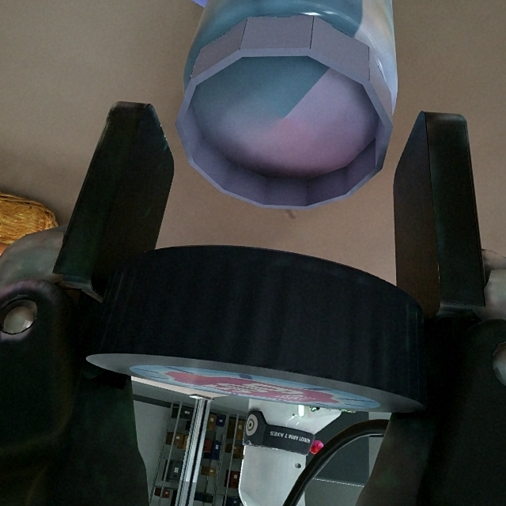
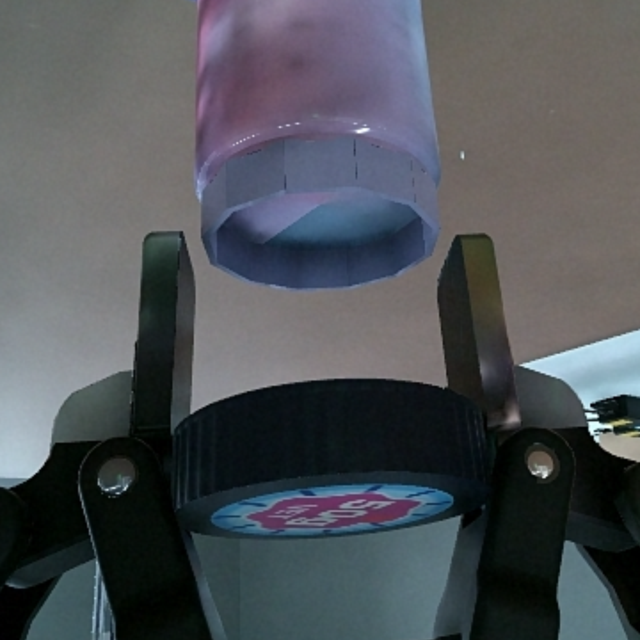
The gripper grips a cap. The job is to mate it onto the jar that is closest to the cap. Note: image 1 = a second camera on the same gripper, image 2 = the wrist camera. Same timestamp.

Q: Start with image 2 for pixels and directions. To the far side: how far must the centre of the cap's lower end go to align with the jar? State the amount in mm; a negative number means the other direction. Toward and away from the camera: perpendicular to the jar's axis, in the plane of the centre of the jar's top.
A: 2.9

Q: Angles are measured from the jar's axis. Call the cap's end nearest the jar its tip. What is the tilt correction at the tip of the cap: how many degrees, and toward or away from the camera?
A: 5.5° toward the camera

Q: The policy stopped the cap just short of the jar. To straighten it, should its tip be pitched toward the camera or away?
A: Its tip should be pitched toward the camera.
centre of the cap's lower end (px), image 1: [262, 308]
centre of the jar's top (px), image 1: [281, 146]
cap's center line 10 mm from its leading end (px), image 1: [254, 366]
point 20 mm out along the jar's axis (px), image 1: [270, 222]
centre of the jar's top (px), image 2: [321, 247]
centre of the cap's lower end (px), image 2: [329, 431]
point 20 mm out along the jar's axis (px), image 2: [326, 345]
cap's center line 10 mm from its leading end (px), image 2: [333, 490]
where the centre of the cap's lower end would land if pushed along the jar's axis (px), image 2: [319, 240]
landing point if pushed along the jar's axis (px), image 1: [283, 156]
